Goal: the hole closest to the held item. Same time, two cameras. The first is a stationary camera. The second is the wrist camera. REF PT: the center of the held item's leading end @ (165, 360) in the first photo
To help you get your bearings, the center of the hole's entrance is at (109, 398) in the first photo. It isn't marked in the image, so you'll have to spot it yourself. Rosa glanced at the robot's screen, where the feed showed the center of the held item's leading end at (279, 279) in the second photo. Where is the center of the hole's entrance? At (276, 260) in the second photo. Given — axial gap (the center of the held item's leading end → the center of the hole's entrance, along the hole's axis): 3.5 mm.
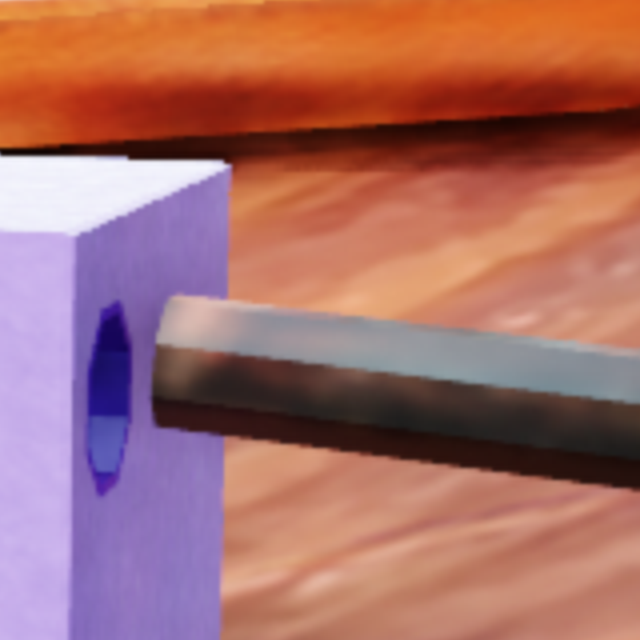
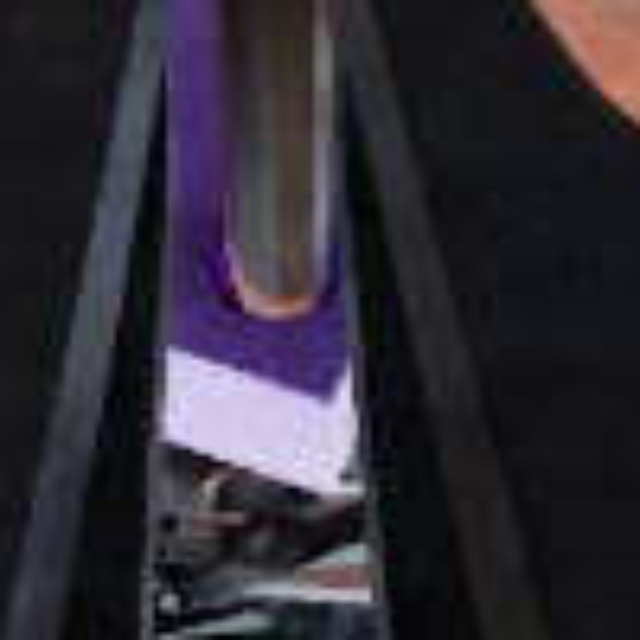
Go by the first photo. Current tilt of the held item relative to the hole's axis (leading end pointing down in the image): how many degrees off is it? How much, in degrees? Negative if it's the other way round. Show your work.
Leading end at (165, 360)
20 mm back along its center line: (525, 404)
If it were straight, that would be at (526, 379)
The difference has a component of 24.9 px down in the image
At about 18.34 px/mm, that's 24.9 / 18.34 = 1.4 mm
Its back end leans asin(1.4 / 20) = 4° that way, so its leading end points up in the image
Answer: -4

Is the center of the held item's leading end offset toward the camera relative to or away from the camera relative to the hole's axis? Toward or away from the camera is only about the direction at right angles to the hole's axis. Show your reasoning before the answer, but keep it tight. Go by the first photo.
The first photo: leading end at (165, 360), hole at (109, 398)
The second photo: leading end at (279, 279), hole at (276, 260)
Let g be the gap along the axis, d the offset away from the first photo's camera, and s the offset downward in the first photo
s ≈ -2.4 mm
In the first photo it looks 3.0 mm out along the axis: 0.97 g + 0.23 d = 3.0
In the second photo it looks 0.1 mm across the axis (right is positive): -0.83 d + 0.56 s = 0.1
Solving: g = 3.5 mm, d = -1.7 mm
Answer: toward

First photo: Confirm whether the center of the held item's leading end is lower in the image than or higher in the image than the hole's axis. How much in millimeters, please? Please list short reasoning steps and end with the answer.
Leading end at (165, 360), hole at (109, 398)
Gap along the axis ≈ 3.5 mm
Pushed straight in, it lands at (105, 357)
Its miss has a component of 41.0 px up in the image
Scale that way ≈ 17.4 px/mm
Offset = 41.0 / 17.4 = 2.4 mm
Answer: 2.4 mm higher

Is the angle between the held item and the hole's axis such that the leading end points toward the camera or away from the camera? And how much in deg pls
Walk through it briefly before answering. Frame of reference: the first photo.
If it were straight, the held item would be seen about 78° from end-on
It's seen about 80° from end-on
Its back end leans 80 - 78 = 2° away from the camera, so its leading end points toward the camera
Answer: 2 degrees toward
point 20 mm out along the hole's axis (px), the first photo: (462, 419)
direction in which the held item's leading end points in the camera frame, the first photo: [-0.95, -0.12, 0.30]
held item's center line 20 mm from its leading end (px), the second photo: (275, 178)
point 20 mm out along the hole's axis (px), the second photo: (271, 177)
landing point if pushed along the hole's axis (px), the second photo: (280, 292)
